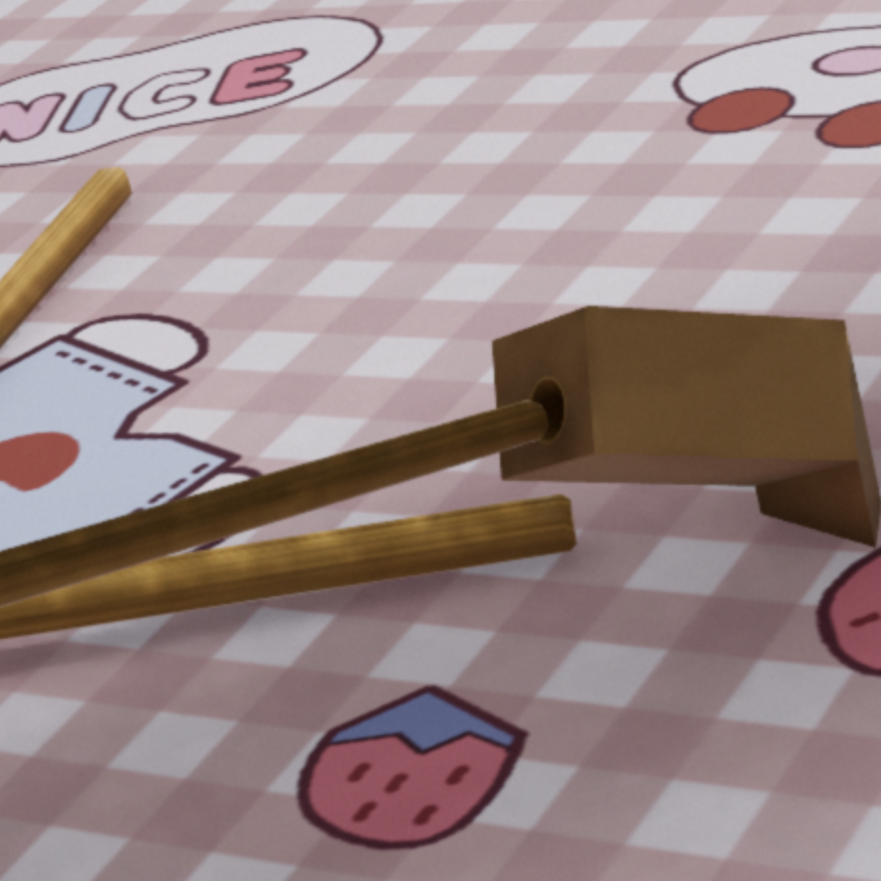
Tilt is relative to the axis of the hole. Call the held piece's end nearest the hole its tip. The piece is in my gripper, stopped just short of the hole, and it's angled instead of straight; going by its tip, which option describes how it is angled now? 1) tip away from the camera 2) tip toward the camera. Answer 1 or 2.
2
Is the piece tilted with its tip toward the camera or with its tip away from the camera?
It's tilted 5° with its tip toward the camera.
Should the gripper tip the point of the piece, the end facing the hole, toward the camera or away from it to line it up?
Away from it
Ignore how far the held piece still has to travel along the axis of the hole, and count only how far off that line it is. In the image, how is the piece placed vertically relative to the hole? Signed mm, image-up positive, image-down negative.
-1.0 mm
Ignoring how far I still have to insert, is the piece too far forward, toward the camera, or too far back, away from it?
It's too far forward.
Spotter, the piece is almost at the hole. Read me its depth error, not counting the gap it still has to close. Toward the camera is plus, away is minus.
+1.6 mm
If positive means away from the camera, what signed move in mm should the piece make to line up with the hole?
+1.6 mm
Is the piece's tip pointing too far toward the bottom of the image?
No
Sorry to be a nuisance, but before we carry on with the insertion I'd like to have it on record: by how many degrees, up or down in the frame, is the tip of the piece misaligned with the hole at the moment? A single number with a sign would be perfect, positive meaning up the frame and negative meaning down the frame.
+17°
